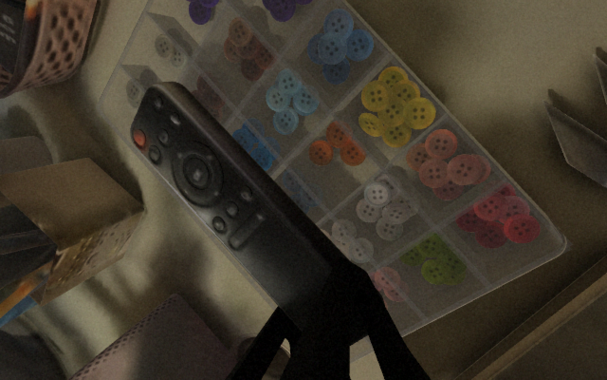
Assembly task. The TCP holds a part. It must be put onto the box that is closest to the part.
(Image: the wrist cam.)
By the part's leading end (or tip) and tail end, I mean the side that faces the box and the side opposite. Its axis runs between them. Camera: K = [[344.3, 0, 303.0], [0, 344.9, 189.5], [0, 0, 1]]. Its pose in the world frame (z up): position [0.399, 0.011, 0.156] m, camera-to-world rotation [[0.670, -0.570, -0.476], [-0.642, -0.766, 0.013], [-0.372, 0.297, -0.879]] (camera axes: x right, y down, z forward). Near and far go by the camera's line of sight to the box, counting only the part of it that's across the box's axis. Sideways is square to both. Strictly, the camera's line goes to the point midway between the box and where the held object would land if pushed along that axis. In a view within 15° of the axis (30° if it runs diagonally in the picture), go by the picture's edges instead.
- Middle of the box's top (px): [282, 163]
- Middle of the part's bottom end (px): [259, 210]
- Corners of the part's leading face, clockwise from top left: [177, 75], [393, 303], [337, 337], [148, 133]
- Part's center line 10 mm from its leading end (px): [247, 219]
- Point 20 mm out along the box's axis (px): [260, 175]
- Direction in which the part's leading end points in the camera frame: [0.42, -0.32, 0.85]
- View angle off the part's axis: 40 degrees
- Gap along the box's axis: 4.1 mm
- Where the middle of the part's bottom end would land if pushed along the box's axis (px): [263, 207]
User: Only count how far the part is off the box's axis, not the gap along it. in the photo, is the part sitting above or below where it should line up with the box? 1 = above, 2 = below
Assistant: 2
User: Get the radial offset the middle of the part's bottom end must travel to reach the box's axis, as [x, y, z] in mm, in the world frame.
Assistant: [23.1, 9.3, 0.0]
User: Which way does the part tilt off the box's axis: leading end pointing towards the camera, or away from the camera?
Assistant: Towards
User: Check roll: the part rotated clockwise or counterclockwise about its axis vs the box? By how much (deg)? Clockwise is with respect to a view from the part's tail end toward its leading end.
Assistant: 2 degrees counterclockwise
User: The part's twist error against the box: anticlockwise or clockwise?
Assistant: The twist error is anticlockwise.
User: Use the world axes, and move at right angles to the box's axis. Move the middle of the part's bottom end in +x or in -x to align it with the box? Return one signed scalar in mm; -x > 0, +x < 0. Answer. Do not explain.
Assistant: -23.1
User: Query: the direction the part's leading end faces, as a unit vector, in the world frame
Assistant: [0.06, -0.02, -1.00]
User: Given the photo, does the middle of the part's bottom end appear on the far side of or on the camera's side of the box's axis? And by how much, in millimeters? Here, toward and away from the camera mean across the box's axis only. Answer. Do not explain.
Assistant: 21.5 mm to the far side
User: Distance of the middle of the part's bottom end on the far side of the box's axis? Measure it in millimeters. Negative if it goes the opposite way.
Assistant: 21.5
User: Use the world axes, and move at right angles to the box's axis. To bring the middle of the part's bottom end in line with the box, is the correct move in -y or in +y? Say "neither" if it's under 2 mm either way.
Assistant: +y
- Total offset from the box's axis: 24.9 mm
